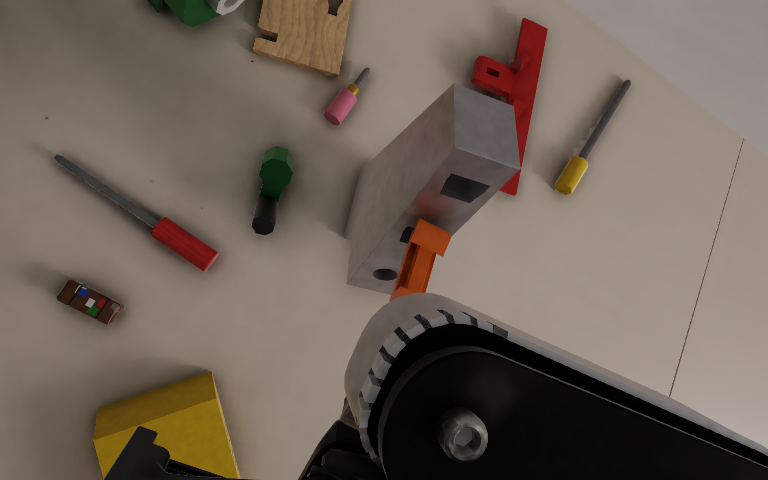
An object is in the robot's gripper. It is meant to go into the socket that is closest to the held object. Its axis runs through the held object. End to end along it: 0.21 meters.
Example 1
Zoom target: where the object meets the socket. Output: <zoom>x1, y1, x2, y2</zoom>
<zoom>370, 140, 530, 300</zoom>
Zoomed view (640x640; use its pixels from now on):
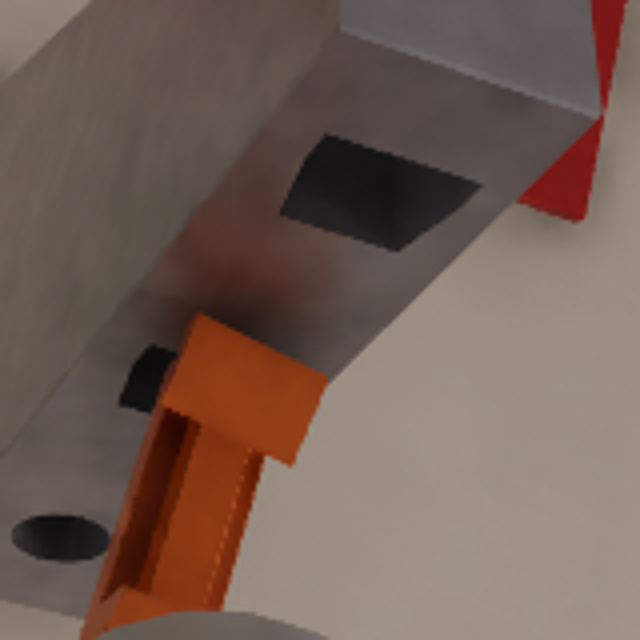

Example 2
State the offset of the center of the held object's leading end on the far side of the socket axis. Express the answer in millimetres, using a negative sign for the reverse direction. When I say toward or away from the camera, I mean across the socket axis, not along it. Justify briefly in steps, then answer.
Leading end at (240, 368), socket at (194, 392)
Gap along the axis ≈ 4.2 mm
Pushed straight in, it lands at (240, 343)
Its miss has a component of 50.4 px nearer to the camera
Scale that way ≈ 3.88 px/mm
Offset = 50.4 / 3.88 = 13.0 mm
=> -13.0

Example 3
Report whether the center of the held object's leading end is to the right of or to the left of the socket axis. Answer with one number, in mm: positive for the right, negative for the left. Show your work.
Leading end at (240, 368), socket at (194, 392)
Gap along the axis ≈ 4.2 mm
Pushed straight in, it lands at (240, 343)
Its miss has a component of 45.4 px to the right
Scale that way ≈ 7.11 px/mm
Offset = 45.4 / 7.11 = 6.4 mm
=> 6.4

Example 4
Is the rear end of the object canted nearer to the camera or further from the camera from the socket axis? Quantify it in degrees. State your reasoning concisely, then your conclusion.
If it were straight, the object would be seen about 57° from end-on
It's seen about 57° from end-on
Its rear end leans 57 - 57 = 0°
=> 0 deg

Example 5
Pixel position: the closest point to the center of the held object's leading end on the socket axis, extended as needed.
(193, 417)
